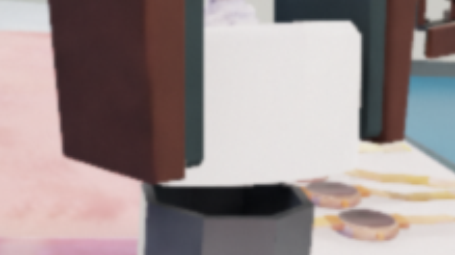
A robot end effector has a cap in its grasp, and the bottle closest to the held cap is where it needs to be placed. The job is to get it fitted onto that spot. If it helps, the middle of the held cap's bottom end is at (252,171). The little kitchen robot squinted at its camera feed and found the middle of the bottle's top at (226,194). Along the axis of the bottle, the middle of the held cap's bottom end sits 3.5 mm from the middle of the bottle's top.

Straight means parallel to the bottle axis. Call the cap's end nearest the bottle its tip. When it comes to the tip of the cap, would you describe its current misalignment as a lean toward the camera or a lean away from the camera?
Toward

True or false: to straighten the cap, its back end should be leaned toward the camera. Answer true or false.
true

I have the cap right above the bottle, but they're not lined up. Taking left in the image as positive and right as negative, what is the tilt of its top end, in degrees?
8°
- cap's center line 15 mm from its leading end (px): (245,56)
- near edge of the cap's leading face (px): (250,185)
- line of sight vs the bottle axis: 74 deg
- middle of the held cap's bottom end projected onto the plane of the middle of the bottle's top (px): (250,196)
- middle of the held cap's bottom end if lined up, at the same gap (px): (228,169)
